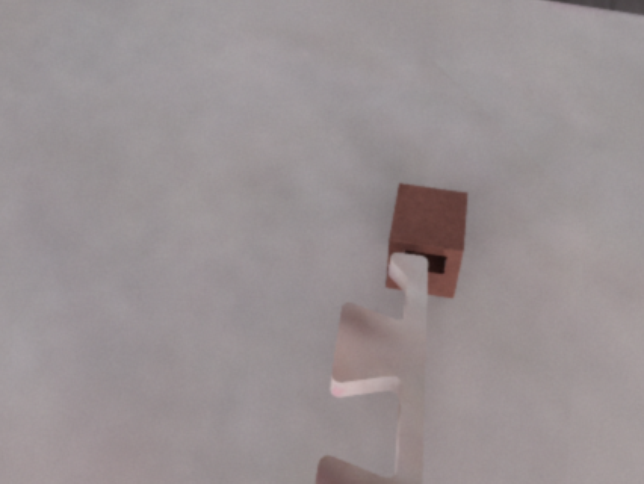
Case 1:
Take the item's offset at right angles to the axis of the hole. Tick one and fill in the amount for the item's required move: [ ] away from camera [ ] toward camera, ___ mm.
Away from camera, 8 mm
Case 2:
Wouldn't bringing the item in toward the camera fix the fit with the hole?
No
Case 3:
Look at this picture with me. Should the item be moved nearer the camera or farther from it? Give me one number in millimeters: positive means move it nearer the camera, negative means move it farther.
-8 mm
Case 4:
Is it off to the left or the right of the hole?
left
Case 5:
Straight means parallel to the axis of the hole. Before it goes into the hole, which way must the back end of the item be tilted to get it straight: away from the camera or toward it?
The back end must be tilted 3° away from the camera.
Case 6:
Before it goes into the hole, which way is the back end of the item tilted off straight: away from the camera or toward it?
The back end is tilted 3° toward the camera.
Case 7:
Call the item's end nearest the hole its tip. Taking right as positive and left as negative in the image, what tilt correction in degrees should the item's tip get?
4°
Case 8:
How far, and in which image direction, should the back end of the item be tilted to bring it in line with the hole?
4° to the left
